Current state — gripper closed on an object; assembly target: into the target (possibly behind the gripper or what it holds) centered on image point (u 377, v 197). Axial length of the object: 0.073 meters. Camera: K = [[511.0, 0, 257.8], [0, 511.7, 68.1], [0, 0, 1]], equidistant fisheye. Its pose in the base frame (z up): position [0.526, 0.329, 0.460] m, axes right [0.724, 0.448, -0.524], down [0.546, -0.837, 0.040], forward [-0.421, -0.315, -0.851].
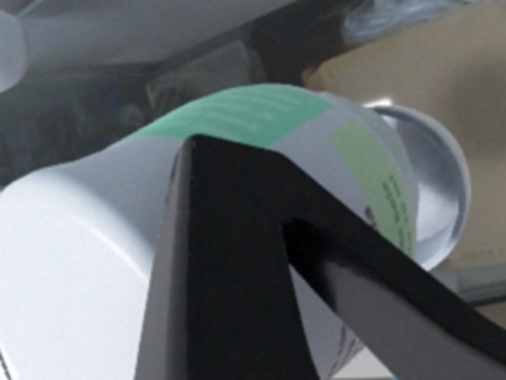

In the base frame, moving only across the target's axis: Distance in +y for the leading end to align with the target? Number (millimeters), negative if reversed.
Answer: -7.6

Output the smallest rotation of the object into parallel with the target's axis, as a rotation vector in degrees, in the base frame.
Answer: [-1, -3, 0]

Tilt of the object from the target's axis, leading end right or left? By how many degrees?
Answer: left, 2 deg

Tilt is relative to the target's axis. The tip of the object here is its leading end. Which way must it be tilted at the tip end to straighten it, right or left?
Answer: right

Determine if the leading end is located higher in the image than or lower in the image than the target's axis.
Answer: higher

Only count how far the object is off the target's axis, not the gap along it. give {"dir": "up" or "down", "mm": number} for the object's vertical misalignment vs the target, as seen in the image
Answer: {"dir": "up", "mm": 10.6}

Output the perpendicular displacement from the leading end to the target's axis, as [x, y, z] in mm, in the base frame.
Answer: [7.9, -7.6, 0.0]

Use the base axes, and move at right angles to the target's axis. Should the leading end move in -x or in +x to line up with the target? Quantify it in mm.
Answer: +x, 7.9 mm

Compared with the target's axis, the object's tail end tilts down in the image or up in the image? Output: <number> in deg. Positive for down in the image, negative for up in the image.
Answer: 3
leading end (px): [321, 190]
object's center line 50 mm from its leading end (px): [189, 286]
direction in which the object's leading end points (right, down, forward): [0.49, -0.09, 0.86]
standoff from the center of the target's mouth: 33.5 mm
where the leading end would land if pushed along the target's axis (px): [369, 161]
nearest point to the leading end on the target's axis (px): [330, 235]
